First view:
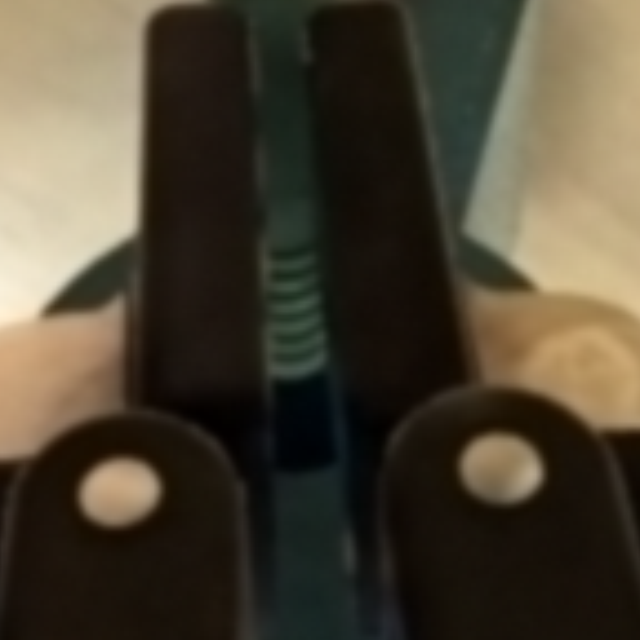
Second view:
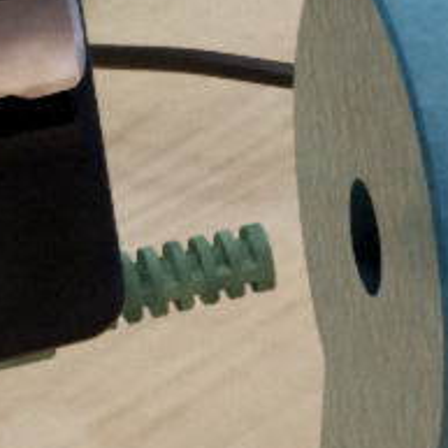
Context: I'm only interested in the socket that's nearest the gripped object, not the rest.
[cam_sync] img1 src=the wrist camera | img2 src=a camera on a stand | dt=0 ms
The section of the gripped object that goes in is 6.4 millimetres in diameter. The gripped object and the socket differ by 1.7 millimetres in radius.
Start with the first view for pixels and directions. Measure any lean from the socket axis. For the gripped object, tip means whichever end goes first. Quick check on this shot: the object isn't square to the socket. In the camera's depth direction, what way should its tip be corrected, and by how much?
Away from the camera, 5°

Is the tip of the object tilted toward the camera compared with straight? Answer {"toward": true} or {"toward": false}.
{"toward": true}

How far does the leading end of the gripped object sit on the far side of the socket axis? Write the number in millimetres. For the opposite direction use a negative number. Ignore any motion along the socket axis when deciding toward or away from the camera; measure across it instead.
+0.2

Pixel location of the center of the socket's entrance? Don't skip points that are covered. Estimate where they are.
(297, 419)

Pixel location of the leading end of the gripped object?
(289, 350)

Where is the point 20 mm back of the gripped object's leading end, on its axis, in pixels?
(279, 153)

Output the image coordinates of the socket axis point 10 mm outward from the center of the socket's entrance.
(295, 340)

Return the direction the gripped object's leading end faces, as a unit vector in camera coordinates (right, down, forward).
[0.05, 0.75, 0.66]

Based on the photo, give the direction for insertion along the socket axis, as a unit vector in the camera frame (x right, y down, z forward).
[0.04, 0.69, 0.73]

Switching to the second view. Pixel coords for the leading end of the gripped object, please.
(266, 255)

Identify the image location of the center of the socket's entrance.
(365, 237)

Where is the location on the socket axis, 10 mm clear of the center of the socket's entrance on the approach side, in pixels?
(248, 253)

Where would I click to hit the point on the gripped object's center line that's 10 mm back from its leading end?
(149, 282)

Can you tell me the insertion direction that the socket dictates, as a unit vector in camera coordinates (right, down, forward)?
[0.95, -0.13, 0.28]

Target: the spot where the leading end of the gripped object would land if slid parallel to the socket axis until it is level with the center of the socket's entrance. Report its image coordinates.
(367, 242)

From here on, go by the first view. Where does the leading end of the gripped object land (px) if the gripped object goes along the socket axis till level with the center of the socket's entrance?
(291, 417)
